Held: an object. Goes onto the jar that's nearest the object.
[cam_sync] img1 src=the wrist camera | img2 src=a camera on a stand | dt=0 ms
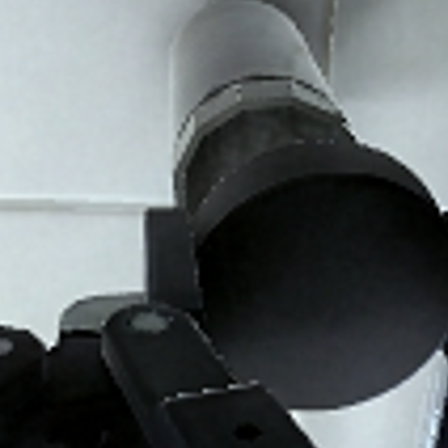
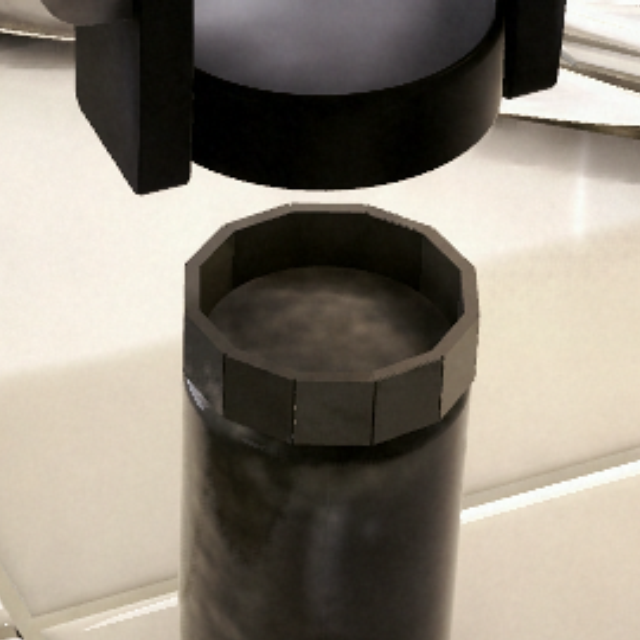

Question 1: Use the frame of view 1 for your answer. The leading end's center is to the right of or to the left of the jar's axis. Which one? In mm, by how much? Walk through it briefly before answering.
Leading end at (315, 261), jar at (271, 190)
Gap along the axis ≈ 33.1 mm
Pushed straight on, it lands at (291, 183)
Its miss has a component of 20.4 px to the right
Scale that way ≈ 5.04 px/mm
Offset = 20.4 / 5.04 = 4.0 mm
=> right, 4.0 mm
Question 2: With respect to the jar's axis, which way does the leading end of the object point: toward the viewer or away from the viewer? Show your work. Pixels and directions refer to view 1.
If it were straight, the object would be seen about 29° from end-on
It's seen about 33° from end-on
Its tail end leans 33 - 29 = 4° away from the viewer, so its leading end points toward the viewer
=> toward
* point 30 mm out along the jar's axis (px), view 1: (290, 261)
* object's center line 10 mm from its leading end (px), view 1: (324, 294)
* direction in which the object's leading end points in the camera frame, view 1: [0.00, -0.46, 0.89]
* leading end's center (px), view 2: (320, 93)
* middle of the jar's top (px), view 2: (330, 288)
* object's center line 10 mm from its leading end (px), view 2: (320, 24)
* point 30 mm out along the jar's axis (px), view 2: (341, 100)
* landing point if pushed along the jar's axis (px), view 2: (309, 301)
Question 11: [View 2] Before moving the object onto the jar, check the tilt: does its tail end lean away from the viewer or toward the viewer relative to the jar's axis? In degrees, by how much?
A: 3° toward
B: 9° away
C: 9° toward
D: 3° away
D
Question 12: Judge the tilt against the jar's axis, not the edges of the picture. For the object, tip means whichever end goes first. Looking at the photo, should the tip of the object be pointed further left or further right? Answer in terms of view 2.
It should be pointed further left.
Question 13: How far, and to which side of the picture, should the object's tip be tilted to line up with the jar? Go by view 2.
3° to the left
